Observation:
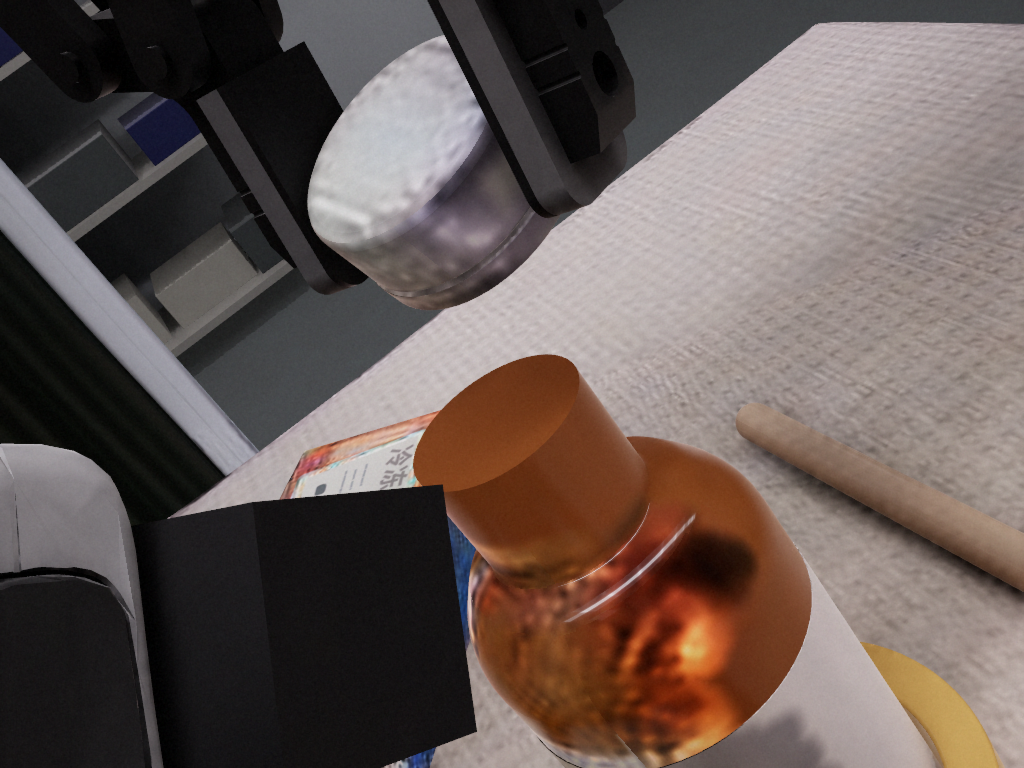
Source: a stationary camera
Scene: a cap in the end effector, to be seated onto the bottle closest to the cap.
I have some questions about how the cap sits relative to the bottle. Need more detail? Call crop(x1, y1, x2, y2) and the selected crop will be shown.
crop(260, 0, 840, 580)
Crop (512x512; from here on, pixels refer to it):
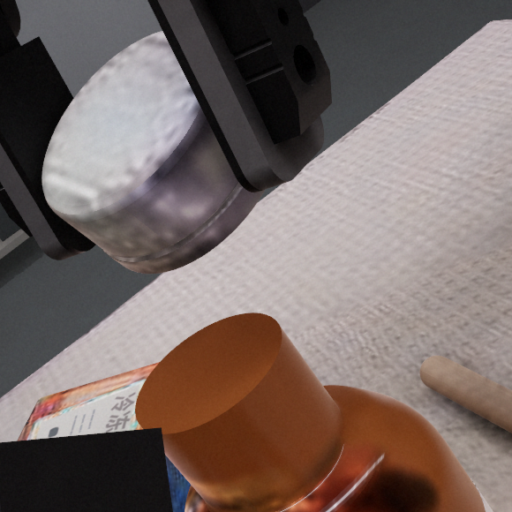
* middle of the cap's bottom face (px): (191, 178)
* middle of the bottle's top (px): (206, 370)
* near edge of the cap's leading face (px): (239, 227)
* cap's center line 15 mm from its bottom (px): (138, 129)
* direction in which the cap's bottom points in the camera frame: [0.60, 0.46, 0.65]
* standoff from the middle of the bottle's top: 34.0 mm
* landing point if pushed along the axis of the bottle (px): (281, 315)
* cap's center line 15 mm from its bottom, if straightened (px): (147, 110)
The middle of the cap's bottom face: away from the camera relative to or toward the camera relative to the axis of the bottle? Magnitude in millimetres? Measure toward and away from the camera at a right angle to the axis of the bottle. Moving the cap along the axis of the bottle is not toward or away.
away, 1.3 mm
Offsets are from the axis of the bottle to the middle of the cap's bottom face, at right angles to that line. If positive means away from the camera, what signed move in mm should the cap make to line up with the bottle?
-1.3 mm
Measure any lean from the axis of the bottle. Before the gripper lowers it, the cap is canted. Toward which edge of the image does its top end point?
Left
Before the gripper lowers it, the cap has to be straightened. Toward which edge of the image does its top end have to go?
Right
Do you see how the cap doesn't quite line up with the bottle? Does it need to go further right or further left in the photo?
It needs to go further left.
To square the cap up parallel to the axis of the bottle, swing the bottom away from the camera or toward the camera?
toward
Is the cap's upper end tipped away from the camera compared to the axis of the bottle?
no
